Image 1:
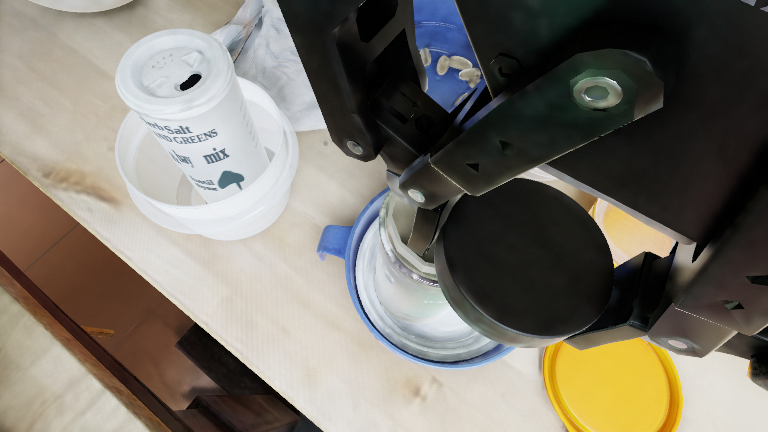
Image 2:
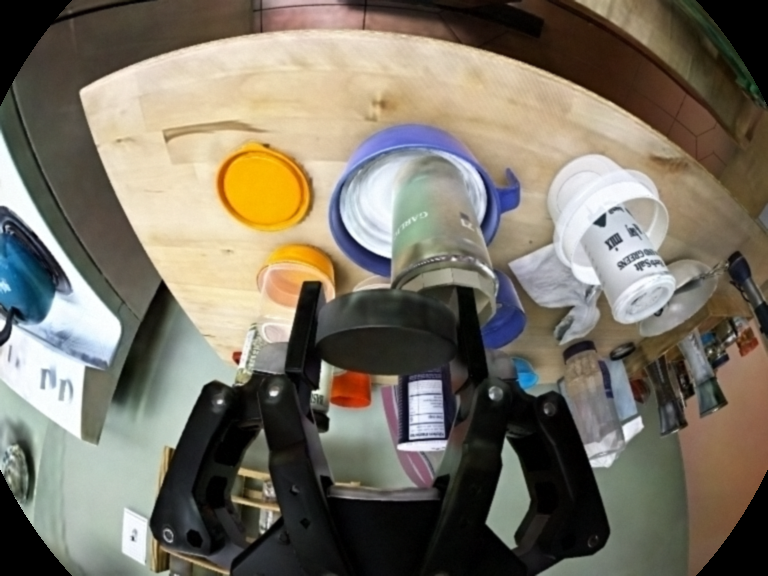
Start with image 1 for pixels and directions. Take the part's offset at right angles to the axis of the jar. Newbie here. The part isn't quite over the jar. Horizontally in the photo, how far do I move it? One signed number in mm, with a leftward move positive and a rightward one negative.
+16.2 mm
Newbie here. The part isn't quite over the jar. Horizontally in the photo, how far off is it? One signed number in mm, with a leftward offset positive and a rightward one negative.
-16.2 mm
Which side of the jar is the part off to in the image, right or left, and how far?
Right, 16.2 mm
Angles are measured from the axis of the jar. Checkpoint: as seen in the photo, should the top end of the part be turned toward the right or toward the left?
left
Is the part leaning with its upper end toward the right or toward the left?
Its upper end is leaning toward the right.
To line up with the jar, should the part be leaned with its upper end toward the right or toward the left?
Its upper end should be leaned toward the left.
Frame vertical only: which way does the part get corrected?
Toward the top
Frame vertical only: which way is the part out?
Toward the bottom
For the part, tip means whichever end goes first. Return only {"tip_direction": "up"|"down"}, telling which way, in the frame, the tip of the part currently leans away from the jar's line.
{"tip_direction": "down"}
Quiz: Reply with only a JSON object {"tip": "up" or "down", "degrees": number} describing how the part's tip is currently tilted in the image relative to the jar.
{"tip": "down", "degrees": 5}
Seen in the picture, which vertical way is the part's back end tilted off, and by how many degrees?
Up, 5°
